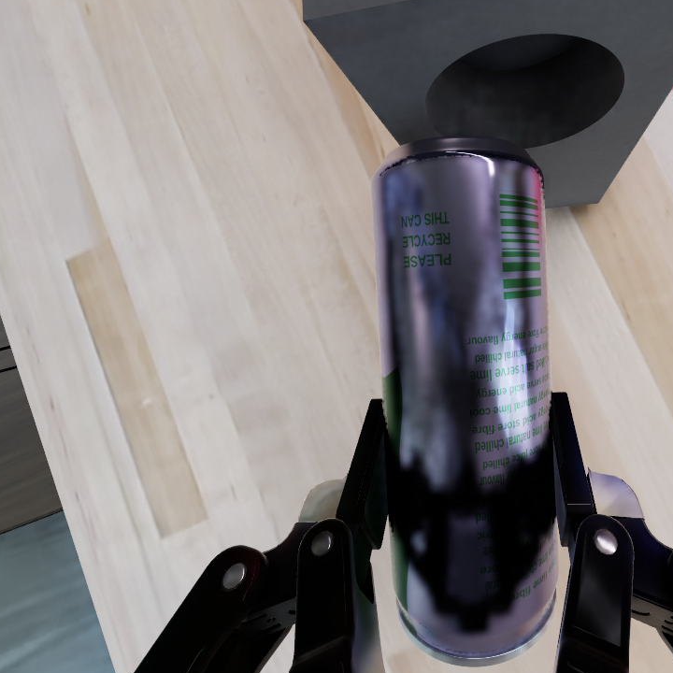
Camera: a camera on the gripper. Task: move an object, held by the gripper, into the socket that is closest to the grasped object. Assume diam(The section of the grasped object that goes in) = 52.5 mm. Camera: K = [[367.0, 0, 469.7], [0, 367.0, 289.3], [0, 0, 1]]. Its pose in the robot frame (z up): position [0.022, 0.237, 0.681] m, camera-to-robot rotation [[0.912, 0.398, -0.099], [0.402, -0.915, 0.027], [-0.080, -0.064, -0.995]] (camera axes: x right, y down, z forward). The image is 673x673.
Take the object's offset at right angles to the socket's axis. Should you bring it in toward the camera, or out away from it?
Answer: In toward the camera

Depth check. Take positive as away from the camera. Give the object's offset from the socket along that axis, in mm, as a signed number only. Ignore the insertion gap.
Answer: +8.4

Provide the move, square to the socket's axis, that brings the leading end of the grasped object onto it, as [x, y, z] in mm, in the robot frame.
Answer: [17.9, 9.2, 8.4]

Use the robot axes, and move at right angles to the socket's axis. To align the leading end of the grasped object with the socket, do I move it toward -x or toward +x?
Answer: +x

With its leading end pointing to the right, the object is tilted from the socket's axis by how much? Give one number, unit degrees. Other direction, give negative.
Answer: 1

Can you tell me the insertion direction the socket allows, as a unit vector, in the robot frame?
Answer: [-0.46, 0.89, 0.00]

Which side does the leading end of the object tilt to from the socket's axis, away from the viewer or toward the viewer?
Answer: toward

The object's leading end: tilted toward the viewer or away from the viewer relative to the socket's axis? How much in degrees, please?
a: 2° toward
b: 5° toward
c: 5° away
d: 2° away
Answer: b

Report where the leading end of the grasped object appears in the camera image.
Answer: (456, 161)

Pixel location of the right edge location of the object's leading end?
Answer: (530, 156)

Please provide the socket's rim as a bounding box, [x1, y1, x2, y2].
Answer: [424, 33, 624, 150]

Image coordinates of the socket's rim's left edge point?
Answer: (426, 116)

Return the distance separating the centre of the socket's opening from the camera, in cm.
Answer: 11.8 cm

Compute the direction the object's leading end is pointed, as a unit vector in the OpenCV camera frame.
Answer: [-0.04, -1.00, -0.03]

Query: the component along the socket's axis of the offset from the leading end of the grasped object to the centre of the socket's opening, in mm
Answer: 10.6 mm

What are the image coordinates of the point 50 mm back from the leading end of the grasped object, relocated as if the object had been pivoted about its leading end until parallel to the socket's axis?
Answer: (465, 323)

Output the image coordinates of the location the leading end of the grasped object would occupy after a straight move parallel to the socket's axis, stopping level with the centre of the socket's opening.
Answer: (454, 128)
